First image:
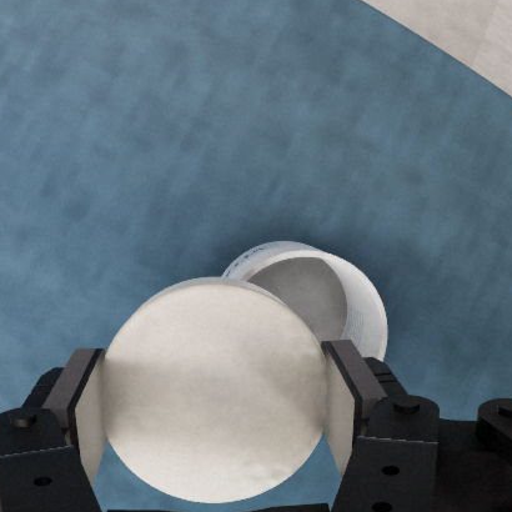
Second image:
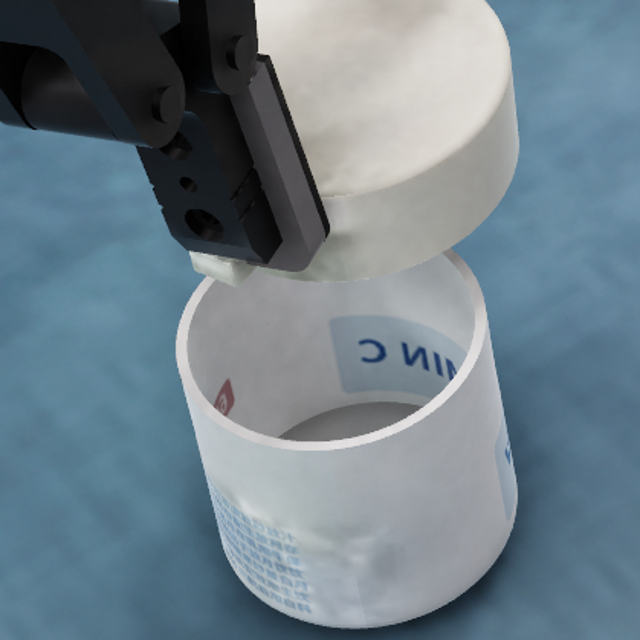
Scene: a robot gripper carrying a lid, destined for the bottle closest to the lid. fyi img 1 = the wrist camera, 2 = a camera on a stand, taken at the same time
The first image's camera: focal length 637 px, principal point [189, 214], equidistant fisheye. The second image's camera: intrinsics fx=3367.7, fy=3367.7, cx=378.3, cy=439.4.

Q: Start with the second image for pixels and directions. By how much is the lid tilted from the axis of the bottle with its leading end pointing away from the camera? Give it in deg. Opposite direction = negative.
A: -1
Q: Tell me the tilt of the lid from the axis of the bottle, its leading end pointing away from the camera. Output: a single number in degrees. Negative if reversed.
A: -1
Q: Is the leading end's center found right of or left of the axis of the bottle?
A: right
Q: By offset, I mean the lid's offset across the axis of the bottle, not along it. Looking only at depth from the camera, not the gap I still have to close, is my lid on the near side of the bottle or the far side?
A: It's on the far side.
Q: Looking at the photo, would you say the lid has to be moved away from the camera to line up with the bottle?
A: No
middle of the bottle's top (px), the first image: [303, 337]
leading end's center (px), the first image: [213, 377]
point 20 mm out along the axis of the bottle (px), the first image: [316, 354]
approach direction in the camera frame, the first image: [0.01, -0.01, 1.00]
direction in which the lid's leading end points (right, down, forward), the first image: [0.03, -0.03, 1.00]
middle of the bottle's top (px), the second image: [330, 330]
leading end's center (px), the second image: [351, 161]
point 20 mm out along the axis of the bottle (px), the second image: [311, 241]
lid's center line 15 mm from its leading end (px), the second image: [336, 91]
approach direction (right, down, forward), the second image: [0.13, 0.64, 0.76]
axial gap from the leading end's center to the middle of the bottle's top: 10.4 mm
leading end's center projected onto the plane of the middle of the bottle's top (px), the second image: [360, 207]
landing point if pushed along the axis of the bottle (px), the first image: [212, 367]
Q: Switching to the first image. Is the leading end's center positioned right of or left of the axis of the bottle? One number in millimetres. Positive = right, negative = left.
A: -24.9
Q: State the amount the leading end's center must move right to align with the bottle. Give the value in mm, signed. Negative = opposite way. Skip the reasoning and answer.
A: 24.9
